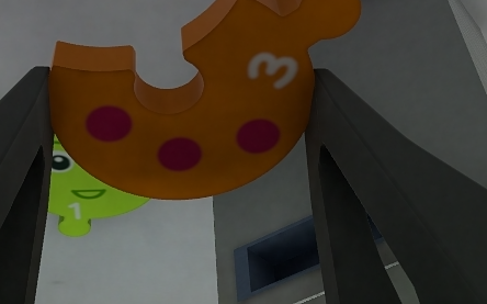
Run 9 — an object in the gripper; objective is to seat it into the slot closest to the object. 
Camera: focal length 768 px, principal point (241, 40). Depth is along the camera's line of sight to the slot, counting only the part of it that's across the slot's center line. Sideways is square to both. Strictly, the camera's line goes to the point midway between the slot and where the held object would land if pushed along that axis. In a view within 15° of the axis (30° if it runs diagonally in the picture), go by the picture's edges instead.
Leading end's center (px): (249, 168)
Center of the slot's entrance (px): (330, 234)
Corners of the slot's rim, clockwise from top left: (246, 247), (414, 172), (427, 218), (250, 292)
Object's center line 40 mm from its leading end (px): (134, 32)
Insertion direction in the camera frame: [0.58, 0.56, 0.59]
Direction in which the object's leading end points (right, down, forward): [0.52, 0.69, 0.51]
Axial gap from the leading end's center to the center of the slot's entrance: 30.7 mm
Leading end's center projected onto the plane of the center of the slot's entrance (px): (326, 230)
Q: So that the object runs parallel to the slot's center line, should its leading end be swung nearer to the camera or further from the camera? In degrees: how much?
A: Further, 4.2 deg
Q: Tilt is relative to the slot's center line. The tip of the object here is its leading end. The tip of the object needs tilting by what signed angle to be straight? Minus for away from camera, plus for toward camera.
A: -4.2°
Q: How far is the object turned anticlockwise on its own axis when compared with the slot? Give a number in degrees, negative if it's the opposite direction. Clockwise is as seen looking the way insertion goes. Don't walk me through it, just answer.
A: +7.8
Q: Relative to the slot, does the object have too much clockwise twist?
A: No.
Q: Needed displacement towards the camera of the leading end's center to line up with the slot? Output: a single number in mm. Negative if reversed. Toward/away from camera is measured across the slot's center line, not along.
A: +1.5
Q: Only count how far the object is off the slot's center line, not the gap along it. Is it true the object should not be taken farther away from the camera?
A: Yes
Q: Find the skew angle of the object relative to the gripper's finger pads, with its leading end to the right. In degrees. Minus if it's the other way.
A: +35.6
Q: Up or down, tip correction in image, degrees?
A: Up 8.6°
